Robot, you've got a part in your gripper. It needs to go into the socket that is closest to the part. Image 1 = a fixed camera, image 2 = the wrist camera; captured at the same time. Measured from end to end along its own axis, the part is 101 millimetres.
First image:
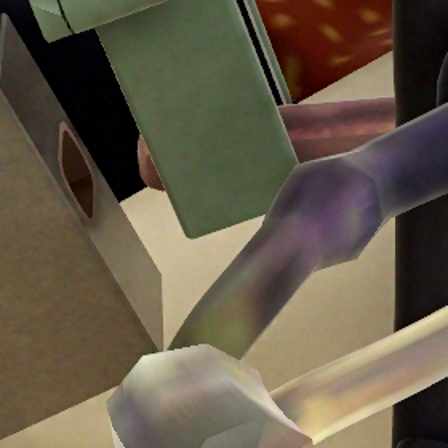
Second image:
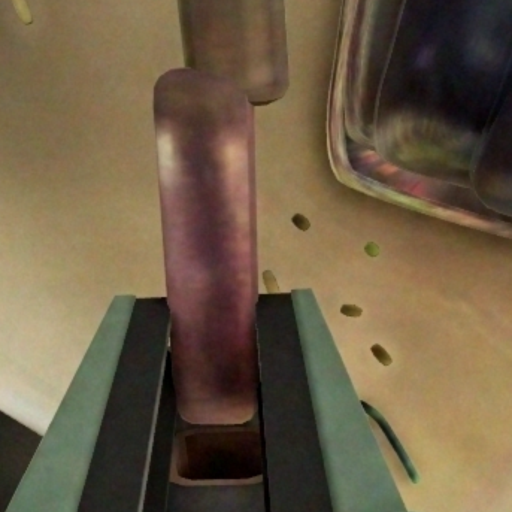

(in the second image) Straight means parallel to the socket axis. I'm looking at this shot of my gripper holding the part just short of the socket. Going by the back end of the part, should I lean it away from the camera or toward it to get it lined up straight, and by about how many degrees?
Toward the camera, 23°
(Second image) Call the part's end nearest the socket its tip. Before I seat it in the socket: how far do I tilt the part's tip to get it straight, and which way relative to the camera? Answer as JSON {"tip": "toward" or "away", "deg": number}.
{"tip": "away", "deg": 23}
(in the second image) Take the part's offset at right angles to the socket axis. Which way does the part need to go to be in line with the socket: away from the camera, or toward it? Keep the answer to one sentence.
It needs to go toward the camera.
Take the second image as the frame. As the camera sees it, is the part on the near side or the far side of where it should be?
the far side
